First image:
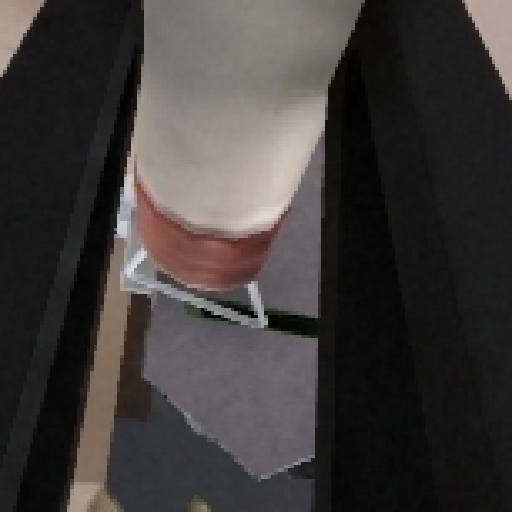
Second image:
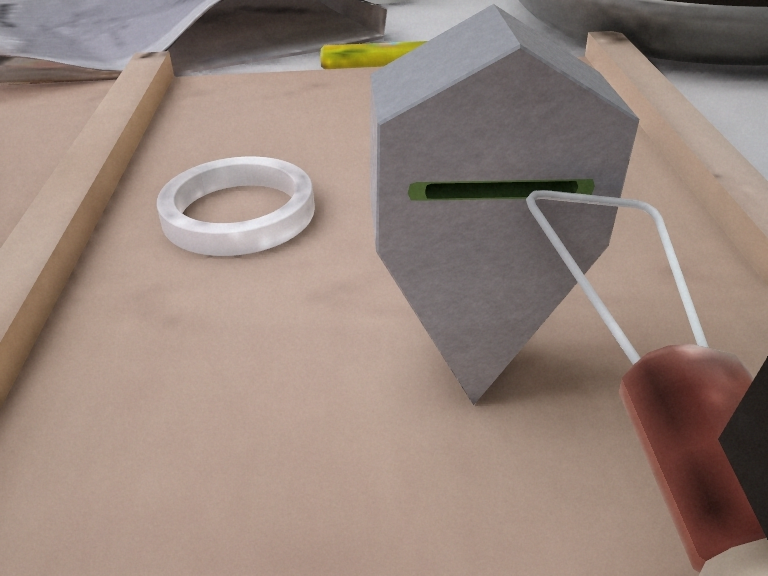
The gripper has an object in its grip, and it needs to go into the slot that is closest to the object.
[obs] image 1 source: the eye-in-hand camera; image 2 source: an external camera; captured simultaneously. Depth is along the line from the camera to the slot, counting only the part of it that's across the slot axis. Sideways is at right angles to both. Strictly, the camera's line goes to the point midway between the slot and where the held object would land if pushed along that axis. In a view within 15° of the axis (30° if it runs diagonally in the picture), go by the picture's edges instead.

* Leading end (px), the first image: (193, 301)
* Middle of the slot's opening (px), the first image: (278, 320)
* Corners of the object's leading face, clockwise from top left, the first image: (135, 273), (255, 321), (253, 329), (132, 281)
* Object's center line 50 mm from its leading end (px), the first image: (204, 243)
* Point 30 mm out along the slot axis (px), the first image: (302, 319)
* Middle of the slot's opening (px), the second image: (501, 189)
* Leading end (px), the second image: (589, 196)
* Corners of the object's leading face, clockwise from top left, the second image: (532, 186), (646, 199), (642, 205), (529, 192)
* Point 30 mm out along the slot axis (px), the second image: (531, 264)
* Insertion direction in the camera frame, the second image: [-0.07, -0.60, 0.80]
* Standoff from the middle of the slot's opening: 2.2 mm
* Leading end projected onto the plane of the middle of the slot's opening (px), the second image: (586, 191)
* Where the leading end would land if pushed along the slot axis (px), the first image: (192, 301)
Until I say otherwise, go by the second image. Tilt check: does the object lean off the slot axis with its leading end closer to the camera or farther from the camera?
Closer
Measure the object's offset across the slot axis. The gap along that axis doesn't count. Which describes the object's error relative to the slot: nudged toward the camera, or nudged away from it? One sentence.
It's nudged away from the camera.
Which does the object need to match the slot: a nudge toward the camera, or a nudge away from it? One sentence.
It needs a nudge toward the camera.
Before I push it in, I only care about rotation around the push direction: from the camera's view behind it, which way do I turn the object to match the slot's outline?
Counterclockwise
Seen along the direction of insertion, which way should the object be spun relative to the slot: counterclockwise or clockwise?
It should be spun counterclockwise.
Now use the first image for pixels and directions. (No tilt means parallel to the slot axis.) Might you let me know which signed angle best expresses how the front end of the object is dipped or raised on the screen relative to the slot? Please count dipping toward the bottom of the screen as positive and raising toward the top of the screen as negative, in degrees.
+10°
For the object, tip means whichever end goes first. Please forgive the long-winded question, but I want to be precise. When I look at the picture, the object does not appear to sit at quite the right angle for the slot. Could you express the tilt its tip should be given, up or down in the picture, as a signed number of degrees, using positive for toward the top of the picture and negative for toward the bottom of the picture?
+10°
